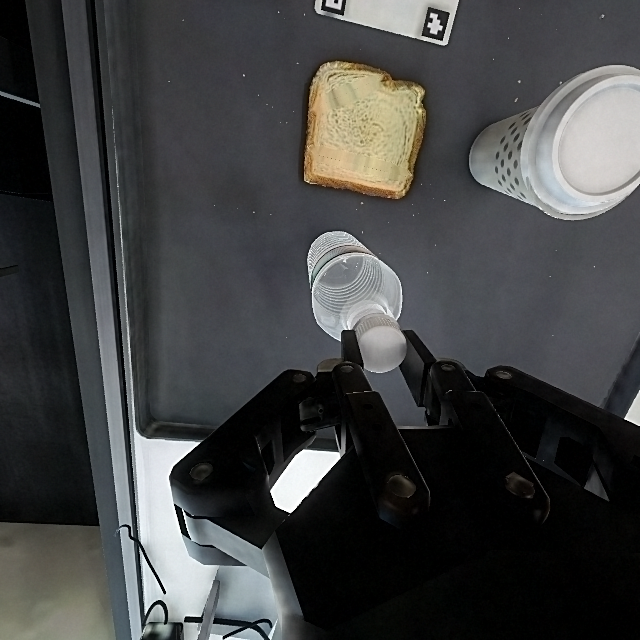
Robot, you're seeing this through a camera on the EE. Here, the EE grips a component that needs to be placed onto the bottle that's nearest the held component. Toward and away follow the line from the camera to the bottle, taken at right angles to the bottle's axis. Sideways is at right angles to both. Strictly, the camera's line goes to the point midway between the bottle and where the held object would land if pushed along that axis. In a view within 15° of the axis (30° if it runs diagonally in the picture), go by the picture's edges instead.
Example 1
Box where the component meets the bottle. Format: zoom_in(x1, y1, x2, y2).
zoom_in(320, 290, 420, 390)
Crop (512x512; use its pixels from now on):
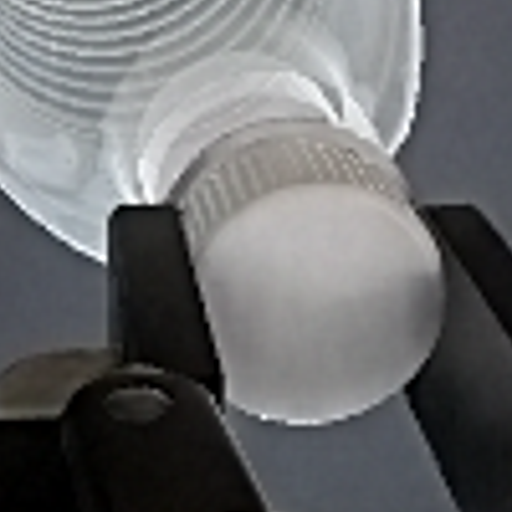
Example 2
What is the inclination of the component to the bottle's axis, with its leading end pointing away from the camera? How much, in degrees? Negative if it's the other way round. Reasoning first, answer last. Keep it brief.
If it were straight, the component would be seen about 28° from end-on
It's seen about 26° from end-on
Its rear end leans 28 - 26 = 2° towards the camera, so its leading end points away from the camera
Answer: 2
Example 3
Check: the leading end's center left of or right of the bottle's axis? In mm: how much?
Right, 0.3 mm
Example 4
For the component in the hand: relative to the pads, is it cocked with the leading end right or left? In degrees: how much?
Left, 1 degree
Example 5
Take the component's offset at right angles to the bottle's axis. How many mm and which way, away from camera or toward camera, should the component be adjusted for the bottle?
4.6 mm toward the camera.
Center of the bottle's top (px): (258, 193)
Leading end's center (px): (283, 239)
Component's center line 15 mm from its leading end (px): (312, 304)
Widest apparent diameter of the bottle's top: 216 px
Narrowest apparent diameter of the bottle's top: 191 px
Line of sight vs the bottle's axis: 26 degrees
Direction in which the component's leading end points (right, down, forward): [-0.03, -0.36, 0.93]
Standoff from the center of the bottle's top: 2.8 mm
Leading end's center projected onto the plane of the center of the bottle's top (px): (277, 228)
